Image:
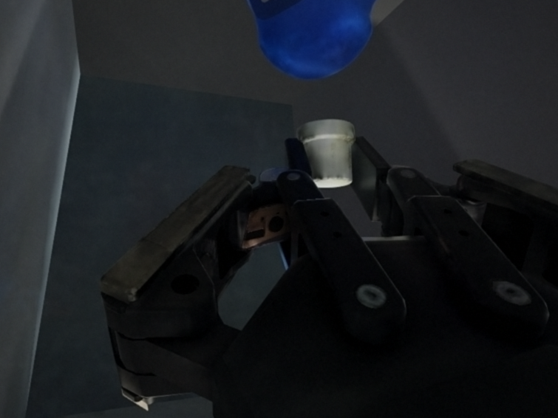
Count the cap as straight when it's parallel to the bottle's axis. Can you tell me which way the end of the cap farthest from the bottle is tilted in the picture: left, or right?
Left
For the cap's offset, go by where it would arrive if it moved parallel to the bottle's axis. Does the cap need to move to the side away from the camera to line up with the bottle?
No
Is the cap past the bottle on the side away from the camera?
Yes
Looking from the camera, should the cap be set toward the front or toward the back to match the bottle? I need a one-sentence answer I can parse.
It should be set toward the front.
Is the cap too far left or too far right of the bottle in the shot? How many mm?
Left, 2.3 mm
